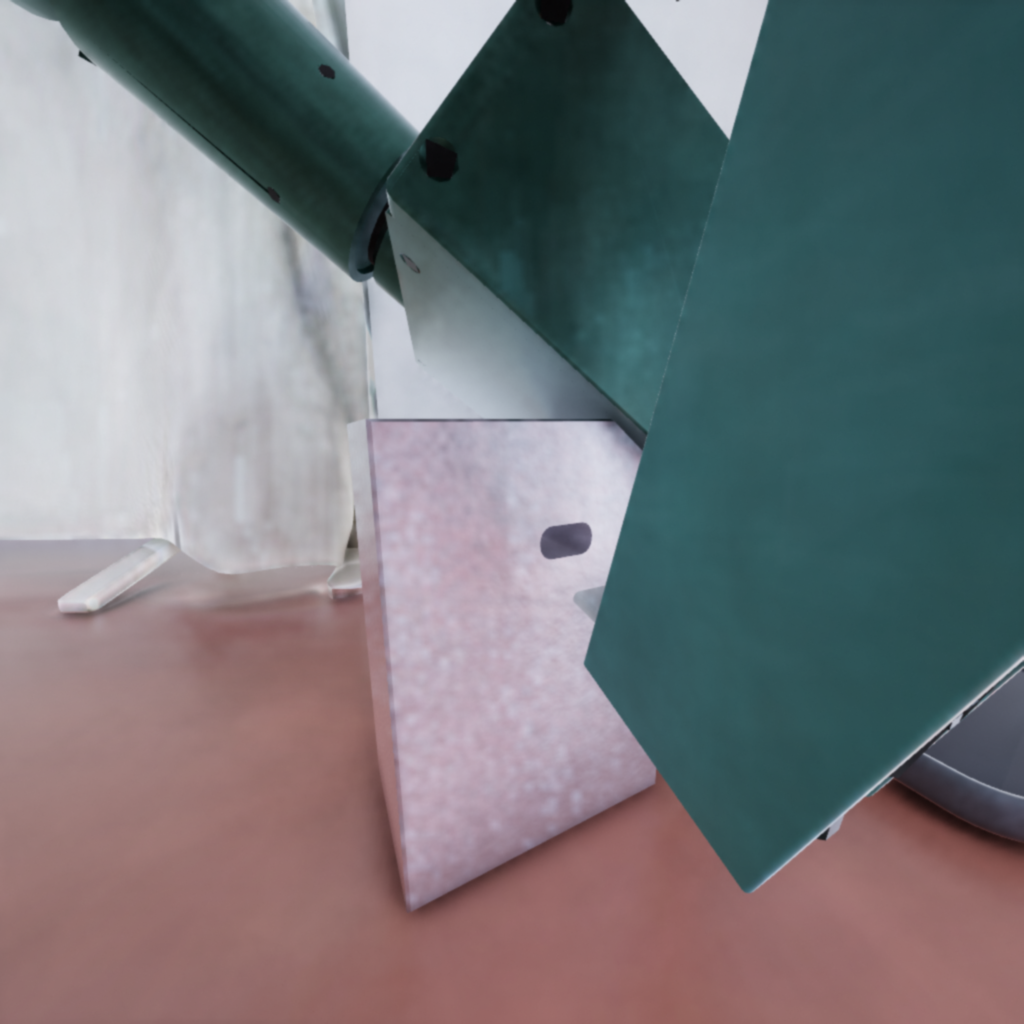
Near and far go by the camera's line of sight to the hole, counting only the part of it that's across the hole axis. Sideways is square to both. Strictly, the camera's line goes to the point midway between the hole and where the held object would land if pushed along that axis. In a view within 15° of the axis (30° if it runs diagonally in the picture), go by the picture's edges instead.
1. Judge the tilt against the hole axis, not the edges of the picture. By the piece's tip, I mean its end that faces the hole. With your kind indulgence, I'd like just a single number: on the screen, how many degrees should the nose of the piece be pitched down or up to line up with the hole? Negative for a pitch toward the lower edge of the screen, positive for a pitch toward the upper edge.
-10°

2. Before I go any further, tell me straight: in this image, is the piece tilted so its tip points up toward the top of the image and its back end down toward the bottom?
Yes

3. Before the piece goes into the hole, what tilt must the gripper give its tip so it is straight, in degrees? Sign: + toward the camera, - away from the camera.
-6°

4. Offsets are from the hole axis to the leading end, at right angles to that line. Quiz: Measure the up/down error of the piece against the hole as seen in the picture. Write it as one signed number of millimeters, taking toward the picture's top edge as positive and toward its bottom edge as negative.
-6.4 mm

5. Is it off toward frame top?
No
